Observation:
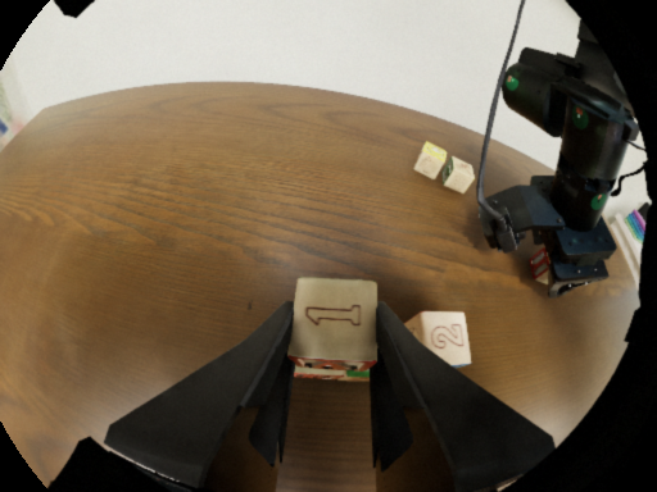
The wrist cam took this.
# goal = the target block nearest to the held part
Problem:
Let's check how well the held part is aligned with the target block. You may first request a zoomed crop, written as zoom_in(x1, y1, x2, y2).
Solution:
zoom_in(270, 300, 400, 430)
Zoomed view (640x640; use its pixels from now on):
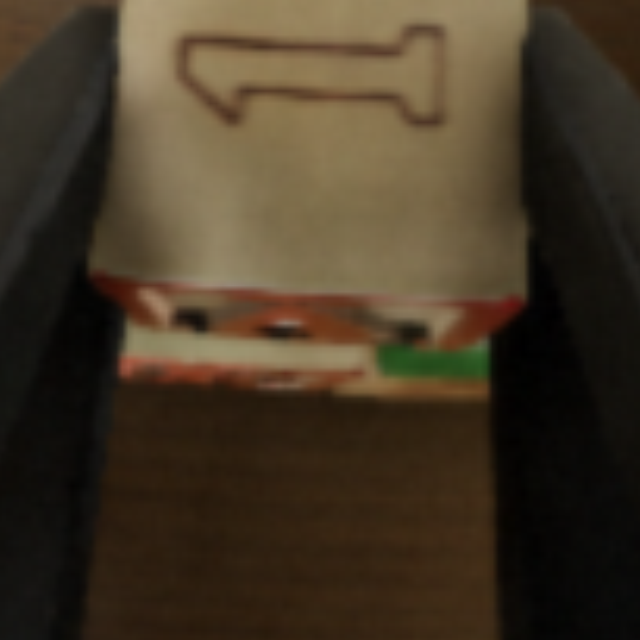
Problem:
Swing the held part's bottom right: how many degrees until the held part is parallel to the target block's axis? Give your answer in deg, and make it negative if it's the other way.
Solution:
-10
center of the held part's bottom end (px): (314, 183)
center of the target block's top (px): (245, 238)
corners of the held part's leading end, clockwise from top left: (172, 21), (476, 40), (469, 350), (138, 329)
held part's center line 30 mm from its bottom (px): (321, 85)
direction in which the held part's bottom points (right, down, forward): [0.00, 0.55, 0.83]
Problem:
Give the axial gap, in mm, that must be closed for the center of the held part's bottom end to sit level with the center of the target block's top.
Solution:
Unclear when looking along the axis: about 18 to 33 mm. A look from the side would help.
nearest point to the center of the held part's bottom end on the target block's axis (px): (289, 178)
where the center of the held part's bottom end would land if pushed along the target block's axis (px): (265, 242)
